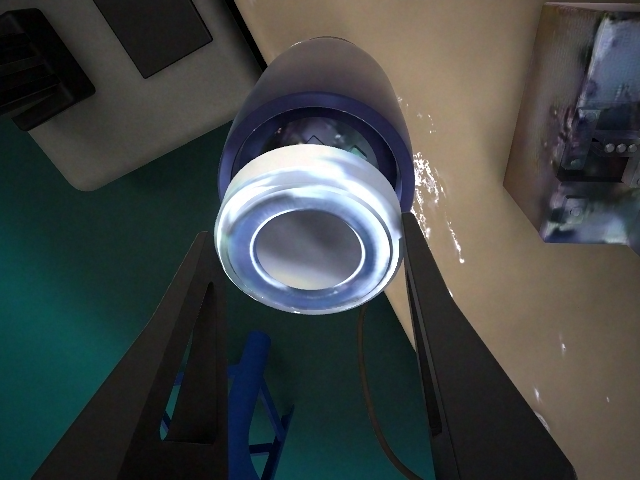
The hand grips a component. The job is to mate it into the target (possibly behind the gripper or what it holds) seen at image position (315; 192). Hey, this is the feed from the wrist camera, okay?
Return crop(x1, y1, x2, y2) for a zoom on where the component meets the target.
crop(140, 70, 440, 370)
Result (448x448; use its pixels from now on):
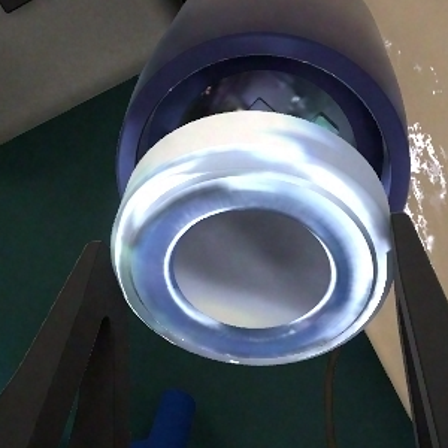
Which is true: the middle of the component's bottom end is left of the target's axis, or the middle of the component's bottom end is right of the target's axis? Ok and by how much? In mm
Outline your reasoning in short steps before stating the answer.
Leading end at [255, 231], target at [262, 183]
Gap along the axis ≈ 17.7 mm
Pushed straight in, it lands at [259, 197]
Its miss has a component of 1.2 px left
Scale that way ≈ 4.07 px/mm
Offset = 1.2 / 4.07 = 0.3 mm
So: 0.3 mm left
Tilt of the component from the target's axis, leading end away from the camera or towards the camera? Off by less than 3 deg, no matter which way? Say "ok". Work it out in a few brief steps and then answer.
If it were straight, the component would be seen about 28° from end-on
It's seen about 38° from end-on
Its rear end leans 38 - 28 = 10° away from the camera, so its leading end points towards the camera
So: towards
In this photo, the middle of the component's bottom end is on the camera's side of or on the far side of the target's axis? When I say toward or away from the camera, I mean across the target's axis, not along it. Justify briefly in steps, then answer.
Leading end at [255, 231], target at [262, 183]
Gap along the axis ≈ 17.7 mm
Pushed straight in, it lands at [259, 197]
Its miss has a component of 14.5 px away from the camera
Scale that way ≈ 3.71 px/mm
Offset = 14.5 / 3.71 = 3.9 mm
So: far side
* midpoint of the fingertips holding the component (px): [248, 238]
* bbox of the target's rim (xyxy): [135, 54, 389, 289]
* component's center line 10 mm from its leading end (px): [253, 259]
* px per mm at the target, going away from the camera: 3.8
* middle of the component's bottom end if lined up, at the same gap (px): [258, 215]
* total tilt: 10 deg
